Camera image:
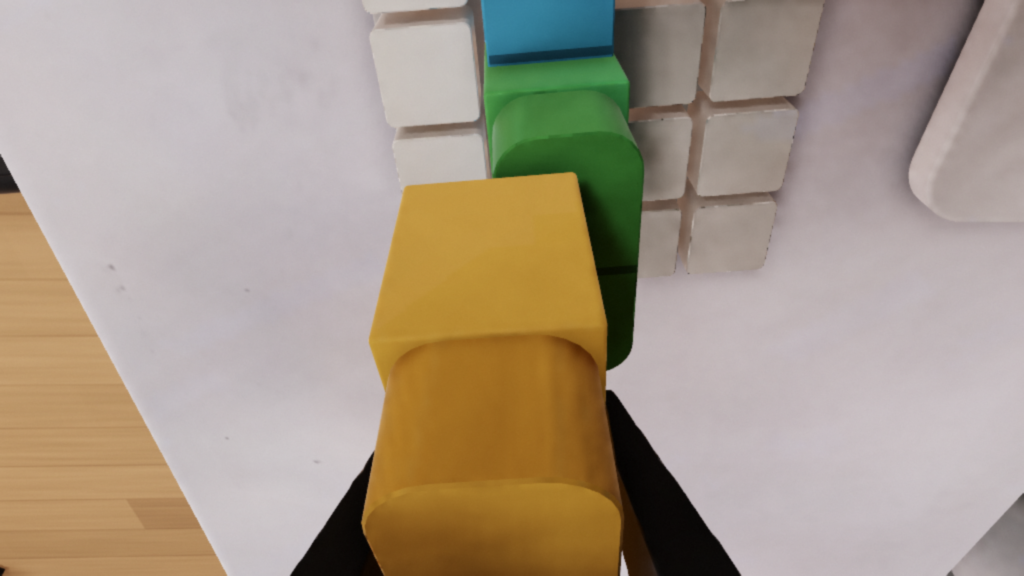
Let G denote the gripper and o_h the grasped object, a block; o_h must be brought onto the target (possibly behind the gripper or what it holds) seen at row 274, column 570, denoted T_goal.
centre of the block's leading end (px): [505, 312]
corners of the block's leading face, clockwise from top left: [402, 185], [576, 170], [580, 405], [455, 413]
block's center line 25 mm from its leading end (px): [506, 412]
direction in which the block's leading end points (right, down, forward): [-0.01, -0.64, 0.77]
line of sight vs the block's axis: 42°
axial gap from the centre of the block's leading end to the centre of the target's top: 4.8 mm
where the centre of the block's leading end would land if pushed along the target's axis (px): [505, 298]
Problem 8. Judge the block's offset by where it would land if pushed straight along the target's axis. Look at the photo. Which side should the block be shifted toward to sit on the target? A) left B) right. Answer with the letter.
B
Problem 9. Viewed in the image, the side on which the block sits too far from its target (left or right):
Left
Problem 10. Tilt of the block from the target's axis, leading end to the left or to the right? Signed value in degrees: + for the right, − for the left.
+1
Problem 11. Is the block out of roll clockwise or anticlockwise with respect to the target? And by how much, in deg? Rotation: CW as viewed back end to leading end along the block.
1° anticlockwise
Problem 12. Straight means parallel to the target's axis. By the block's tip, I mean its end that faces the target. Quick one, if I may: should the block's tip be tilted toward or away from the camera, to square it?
Away
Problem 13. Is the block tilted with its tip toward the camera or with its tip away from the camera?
It's tilted 2° with its tip toward the camera.
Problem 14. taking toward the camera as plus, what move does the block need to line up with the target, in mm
+4.4 mm
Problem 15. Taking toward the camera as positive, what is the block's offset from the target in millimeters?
-4.4 mm
